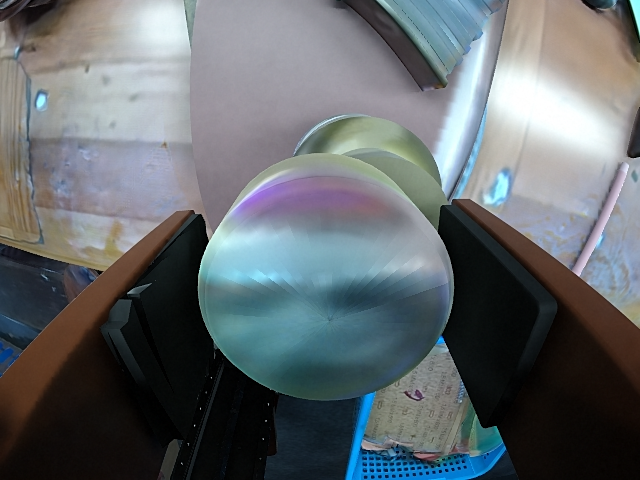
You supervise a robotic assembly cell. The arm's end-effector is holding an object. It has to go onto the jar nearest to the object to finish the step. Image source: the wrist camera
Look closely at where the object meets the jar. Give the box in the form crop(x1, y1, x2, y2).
crop(150, 110, 520, 480)
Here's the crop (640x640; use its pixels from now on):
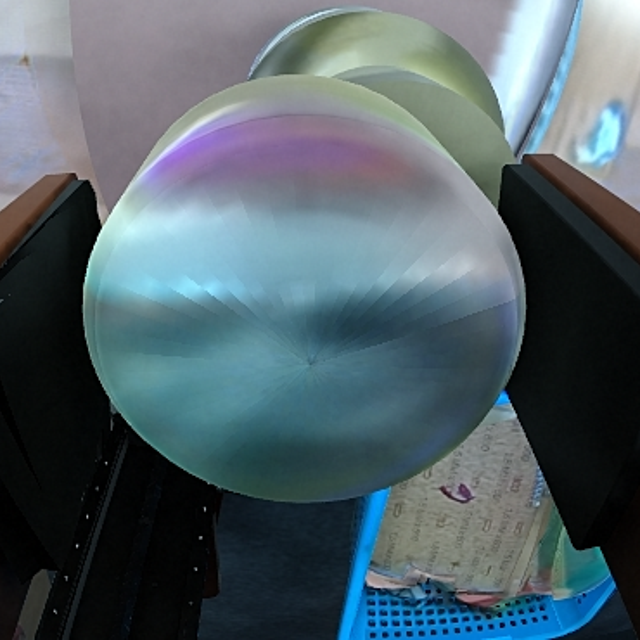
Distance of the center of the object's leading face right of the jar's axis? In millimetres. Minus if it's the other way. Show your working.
Leading end at (300,258), jar at (401,206)
Gap along the axis ≈ 10.2 mm
Pushed straight on, it lands at (300,229)
Its miss has a component of 103.8 px left
Scale that way ≈ 6.72 px/mm
Offset = 103.8 / 6.72 = 15.4 mm
=> -15.4
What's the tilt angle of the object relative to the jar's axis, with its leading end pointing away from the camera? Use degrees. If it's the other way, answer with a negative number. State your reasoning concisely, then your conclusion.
If it were straight, the object would be seen about 26° from end-on
It's seen about 27° from end-on
Its tail end leans 27 - 26 = 1° away from the camera, so its leading end points toward the camera
=> -1
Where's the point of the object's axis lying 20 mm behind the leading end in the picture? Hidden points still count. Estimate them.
(305,348)
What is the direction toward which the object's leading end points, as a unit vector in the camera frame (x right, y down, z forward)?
[-0.02, -0.40, 0.92]
